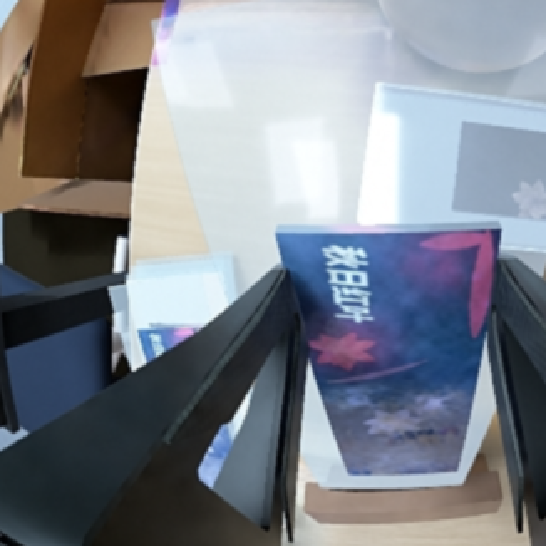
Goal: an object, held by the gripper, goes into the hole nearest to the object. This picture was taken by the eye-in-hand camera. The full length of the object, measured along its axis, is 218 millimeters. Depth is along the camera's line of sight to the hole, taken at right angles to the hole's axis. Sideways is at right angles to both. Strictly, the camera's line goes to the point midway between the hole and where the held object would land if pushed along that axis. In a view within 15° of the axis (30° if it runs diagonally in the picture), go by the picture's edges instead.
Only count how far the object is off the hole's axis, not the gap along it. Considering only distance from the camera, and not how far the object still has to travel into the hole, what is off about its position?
It is too close to the camera
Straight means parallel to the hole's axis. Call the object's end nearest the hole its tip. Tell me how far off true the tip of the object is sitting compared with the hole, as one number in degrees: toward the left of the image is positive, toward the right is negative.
6.2°
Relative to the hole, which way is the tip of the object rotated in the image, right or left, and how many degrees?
Left, 6.2 degrees
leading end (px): (391, 488)
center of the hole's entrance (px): (395, 488)
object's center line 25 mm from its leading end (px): (390, 473)
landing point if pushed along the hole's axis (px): (395, 497)
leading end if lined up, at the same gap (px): (391, 478)
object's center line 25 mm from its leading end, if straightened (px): (384, 474)
